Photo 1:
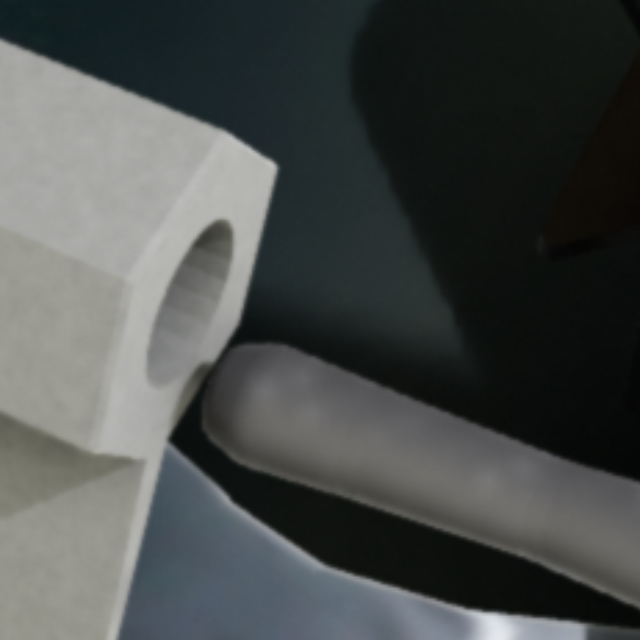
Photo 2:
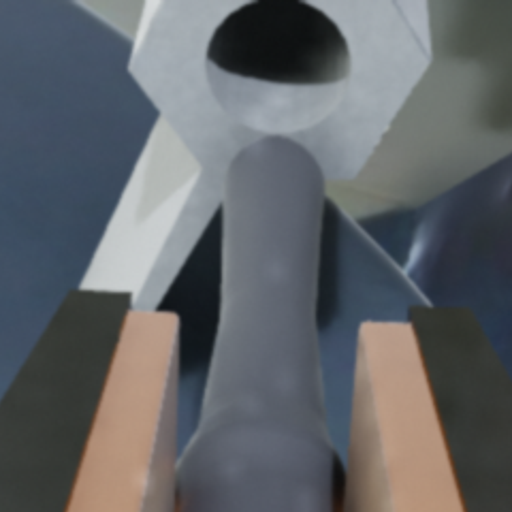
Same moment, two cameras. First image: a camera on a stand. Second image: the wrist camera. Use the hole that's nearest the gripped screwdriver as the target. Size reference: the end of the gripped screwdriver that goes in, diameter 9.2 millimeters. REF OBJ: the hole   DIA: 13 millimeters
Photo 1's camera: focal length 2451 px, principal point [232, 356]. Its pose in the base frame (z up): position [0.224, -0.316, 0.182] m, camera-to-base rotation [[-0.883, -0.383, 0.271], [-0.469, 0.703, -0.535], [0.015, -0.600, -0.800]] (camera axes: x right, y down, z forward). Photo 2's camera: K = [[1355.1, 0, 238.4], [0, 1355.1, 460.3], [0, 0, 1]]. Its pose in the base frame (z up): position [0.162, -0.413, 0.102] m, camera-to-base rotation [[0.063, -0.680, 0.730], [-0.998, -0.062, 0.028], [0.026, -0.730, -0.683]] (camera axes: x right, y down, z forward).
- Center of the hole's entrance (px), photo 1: [190, 304]
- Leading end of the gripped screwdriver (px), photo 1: [211, 385]
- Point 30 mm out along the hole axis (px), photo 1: [579, 472]
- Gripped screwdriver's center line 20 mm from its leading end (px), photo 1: [461, 477]
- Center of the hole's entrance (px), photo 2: [278, 68]
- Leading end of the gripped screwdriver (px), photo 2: [275, 164]
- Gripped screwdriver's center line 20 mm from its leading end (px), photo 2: [270, 275]
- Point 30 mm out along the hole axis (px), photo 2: [260, 259]
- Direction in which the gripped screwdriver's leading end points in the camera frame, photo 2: [0.04, -0.62, 0.78]
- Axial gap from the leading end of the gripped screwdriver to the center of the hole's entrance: 1.7 mm
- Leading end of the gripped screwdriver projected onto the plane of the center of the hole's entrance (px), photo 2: [275, 155]
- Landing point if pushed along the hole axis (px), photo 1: [191, 377]
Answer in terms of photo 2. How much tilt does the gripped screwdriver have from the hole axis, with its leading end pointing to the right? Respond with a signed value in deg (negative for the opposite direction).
-1
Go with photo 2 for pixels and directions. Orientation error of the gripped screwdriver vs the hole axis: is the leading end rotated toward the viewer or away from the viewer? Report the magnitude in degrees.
Away, 4°
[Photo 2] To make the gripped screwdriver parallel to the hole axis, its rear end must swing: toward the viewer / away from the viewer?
Away
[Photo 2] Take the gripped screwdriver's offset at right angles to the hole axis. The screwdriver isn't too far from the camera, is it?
Yes, it is.
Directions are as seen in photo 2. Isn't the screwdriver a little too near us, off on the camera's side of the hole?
No
